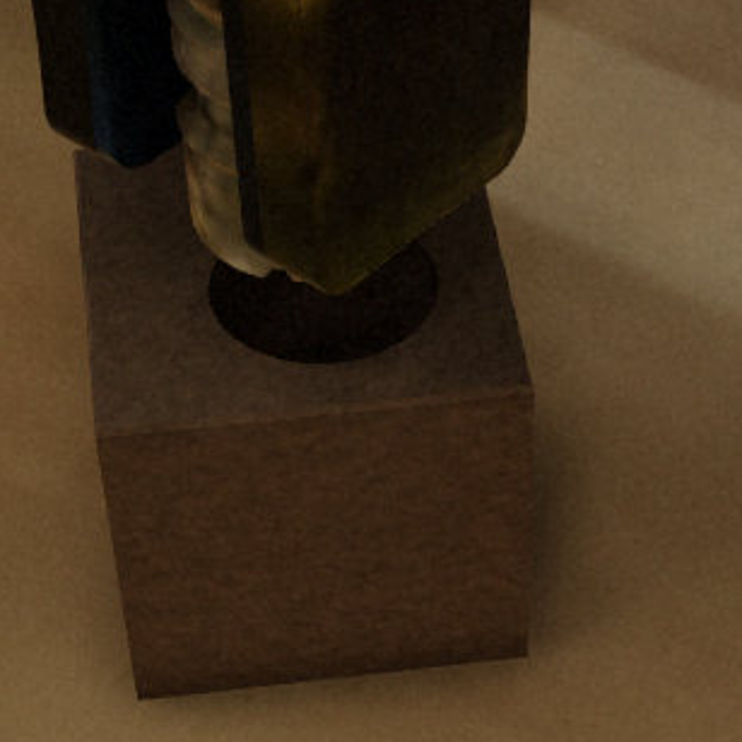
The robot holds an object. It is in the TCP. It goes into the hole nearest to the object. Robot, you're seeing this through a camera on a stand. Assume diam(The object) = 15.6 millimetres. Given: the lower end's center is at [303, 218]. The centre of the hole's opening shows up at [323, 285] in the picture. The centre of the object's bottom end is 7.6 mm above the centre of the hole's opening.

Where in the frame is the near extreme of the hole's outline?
[328, 363]
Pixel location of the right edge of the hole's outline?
[439, 278]
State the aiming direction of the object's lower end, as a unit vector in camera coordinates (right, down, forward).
[0.03, 0.61, 0.80]
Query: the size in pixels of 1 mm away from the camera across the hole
9.1
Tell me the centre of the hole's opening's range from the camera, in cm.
18.9 cm
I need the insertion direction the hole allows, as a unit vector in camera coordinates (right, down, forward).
[0.00, 0.62, 0.78]
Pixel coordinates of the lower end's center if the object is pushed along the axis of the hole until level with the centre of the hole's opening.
[309, 301]
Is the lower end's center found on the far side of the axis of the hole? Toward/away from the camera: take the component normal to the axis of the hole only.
No
